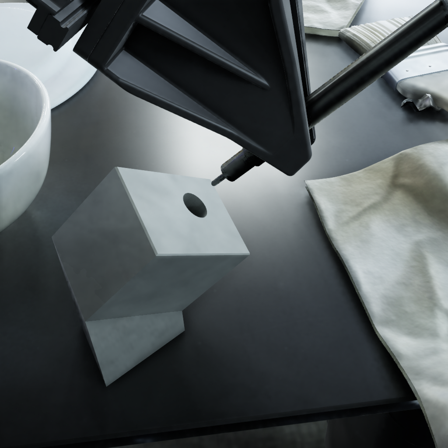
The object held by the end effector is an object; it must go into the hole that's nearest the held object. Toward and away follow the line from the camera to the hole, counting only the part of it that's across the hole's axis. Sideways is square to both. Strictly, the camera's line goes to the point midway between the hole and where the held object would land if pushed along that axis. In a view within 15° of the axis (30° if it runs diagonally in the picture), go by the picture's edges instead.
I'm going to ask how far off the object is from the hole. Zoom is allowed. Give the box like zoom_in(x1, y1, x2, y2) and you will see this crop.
zoom_in(160, 120, 270, 230)
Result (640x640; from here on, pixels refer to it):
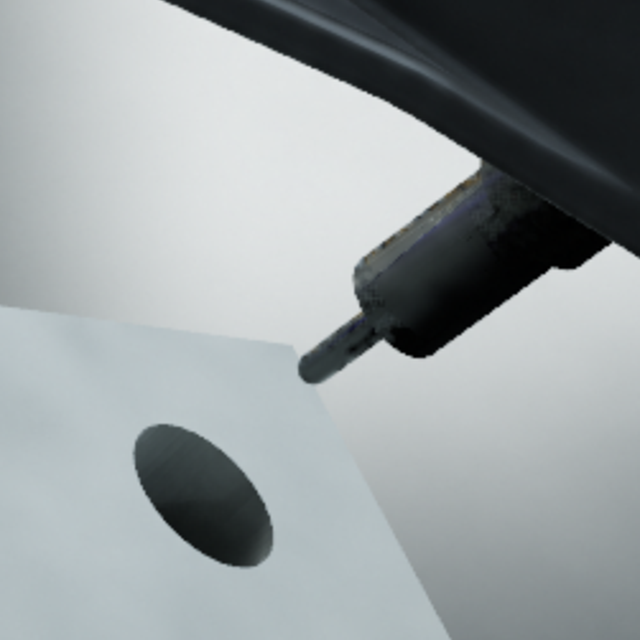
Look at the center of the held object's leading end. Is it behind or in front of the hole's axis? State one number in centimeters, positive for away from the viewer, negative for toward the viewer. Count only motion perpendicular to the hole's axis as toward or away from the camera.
-0.09
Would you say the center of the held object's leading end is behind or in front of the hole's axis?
In front
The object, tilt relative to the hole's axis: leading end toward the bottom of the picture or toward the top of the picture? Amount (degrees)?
Up, 6 degrees
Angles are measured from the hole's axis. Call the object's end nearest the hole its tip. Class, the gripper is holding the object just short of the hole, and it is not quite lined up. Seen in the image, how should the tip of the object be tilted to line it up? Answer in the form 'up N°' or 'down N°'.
down 6°
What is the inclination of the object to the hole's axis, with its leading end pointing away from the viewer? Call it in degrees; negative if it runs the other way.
+5
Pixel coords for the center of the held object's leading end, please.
(302, 376)
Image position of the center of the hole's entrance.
(204, 495)
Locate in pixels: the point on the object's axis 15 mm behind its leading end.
(457, 261)
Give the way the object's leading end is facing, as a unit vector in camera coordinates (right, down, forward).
[-0.68, 0.47, 0.56]
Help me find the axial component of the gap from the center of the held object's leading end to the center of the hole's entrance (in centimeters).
1.26 cm
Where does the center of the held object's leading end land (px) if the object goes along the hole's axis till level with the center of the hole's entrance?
(186, 486)
